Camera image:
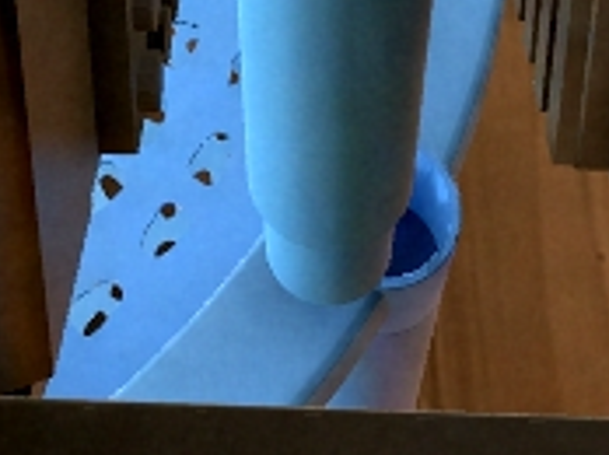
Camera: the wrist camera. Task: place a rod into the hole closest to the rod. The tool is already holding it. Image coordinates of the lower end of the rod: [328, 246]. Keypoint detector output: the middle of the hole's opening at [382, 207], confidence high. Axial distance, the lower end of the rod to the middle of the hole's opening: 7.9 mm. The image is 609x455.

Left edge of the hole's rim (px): [315, 204]
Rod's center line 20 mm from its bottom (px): [330, 166]
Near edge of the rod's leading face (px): [326, 308]
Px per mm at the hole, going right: 6.9
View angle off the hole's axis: 17°
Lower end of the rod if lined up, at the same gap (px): [383, 189]
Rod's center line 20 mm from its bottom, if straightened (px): [326, 200]
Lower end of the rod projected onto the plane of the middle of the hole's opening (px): [329, 262]
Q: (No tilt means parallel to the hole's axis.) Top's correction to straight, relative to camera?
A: 13° toward the camera.
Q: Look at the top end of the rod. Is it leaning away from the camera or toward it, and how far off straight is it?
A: Away from the camera, 13 degrees
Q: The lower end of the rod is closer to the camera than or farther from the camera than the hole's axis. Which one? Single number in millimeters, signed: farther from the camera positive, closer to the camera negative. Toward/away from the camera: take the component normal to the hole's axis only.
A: -8
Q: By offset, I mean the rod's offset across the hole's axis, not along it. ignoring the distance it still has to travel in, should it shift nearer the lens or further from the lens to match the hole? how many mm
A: further from the lens, 8 mm
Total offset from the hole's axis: 11 mm
